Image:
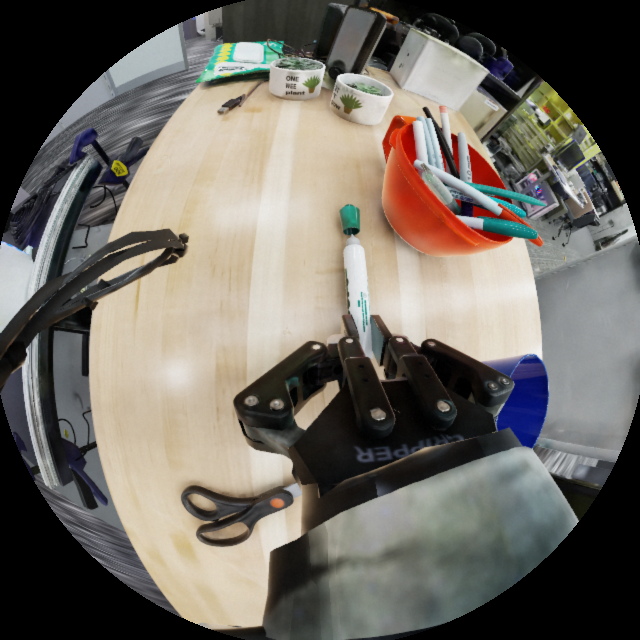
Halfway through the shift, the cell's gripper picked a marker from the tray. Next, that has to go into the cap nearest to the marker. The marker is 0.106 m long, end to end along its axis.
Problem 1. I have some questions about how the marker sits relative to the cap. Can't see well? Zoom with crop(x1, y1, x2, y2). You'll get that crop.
crop(290, 210, 390, 310)
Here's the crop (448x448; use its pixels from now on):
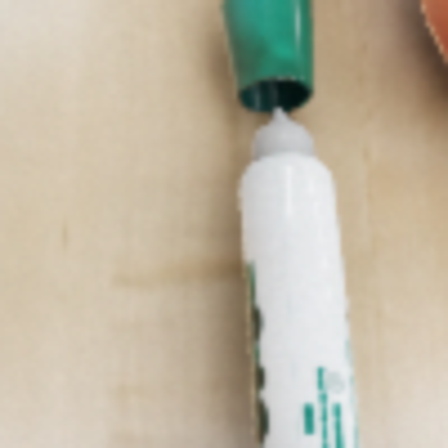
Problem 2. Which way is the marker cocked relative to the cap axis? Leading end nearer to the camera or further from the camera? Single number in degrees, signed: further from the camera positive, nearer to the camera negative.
4.8
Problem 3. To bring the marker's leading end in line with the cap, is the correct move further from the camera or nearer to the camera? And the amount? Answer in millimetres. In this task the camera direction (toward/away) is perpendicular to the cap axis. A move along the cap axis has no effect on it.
Further, 2.1 mm
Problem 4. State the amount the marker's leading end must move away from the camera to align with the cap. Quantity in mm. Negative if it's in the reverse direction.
2.1
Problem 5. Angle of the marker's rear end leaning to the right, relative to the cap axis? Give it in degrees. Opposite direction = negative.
0.3
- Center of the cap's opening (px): (275, 96)
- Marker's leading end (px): (278, 109)
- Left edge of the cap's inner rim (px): (240, 99)
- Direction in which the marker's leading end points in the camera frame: [-0.02, -0.98, 0.22]
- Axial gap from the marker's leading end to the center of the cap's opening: 4.2 mm
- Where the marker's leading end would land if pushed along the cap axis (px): (276, 90)
